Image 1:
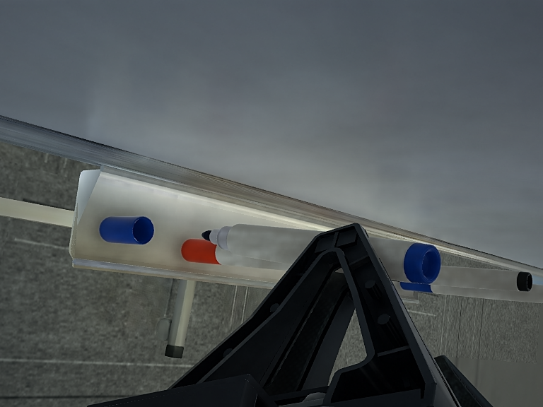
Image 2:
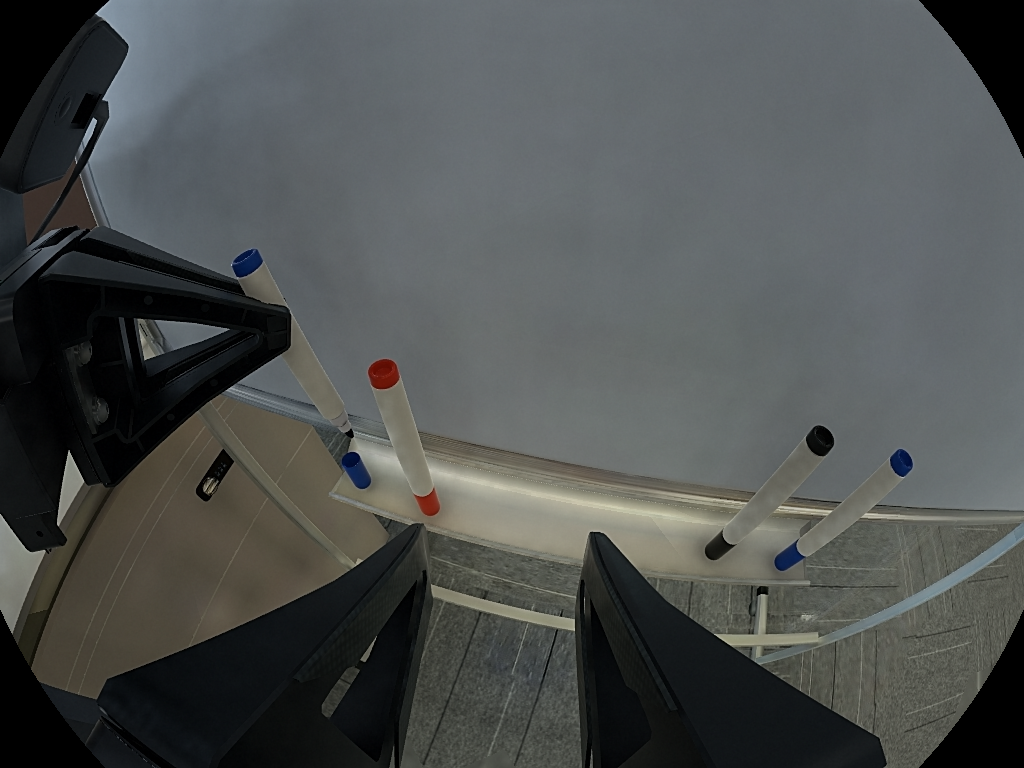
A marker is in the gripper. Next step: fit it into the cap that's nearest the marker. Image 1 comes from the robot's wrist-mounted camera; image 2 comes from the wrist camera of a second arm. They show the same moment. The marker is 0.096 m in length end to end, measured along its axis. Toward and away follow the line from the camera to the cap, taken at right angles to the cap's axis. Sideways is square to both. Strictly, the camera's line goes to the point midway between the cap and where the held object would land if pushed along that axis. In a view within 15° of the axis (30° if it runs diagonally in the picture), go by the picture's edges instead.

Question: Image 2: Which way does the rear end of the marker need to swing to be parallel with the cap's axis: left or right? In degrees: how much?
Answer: 5° right
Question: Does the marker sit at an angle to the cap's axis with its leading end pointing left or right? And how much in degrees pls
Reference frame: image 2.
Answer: 5° right
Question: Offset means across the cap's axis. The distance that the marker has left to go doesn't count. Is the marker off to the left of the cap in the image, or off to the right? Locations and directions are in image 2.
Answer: It's off to the right.
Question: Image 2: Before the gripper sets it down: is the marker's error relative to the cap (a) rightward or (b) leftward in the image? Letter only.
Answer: a
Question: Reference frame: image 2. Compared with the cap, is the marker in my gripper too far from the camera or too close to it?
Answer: It's too close to the camera.
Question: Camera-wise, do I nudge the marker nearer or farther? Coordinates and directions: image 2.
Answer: farther
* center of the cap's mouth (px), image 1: (143, 230)
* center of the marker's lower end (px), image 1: (203, 234)
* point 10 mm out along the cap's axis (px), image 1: (159, 231)
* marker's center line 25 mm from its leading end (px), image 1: (247, 240)
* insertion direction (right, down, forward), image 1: [-0.74, -0.01, 0.67]
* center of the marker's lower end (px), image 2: (352, 437)
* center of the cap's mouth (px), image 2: (350, 459)
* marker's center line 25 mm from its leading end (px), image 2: (328, 402)
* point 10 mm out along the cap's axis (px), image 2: (344, 449)
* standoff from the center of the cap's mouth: 22.7 mm
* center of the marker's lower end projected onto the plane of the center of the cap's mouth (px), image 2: (367, 463)
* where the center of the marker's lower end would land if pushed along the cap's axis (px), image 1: (163, 232)
